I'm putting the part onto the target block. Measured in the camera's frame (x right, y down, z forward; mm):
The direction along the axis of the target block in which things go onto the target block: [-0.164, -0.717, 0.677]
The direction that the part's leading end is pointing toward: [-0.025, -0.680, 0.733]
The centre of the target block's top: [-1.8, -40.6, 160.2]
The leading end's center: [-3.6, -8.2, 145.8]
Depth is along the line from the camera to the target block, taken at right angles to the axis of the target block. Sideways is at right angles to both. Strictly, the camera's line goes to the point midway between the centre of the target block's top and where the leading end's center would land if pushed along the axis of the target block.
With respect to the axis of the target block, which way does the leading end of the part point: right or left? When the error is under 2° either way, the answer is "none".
right
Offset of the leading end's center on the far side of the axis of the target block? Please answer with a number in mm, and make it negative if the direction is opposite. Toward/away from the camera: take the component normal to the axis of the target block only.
10.2
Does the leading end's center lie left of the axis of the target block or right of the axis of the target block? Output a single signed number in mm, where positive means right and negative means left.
-9.3
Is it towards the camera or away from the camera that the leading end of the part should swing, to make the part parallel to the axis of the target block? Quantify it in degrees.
towards, 5°
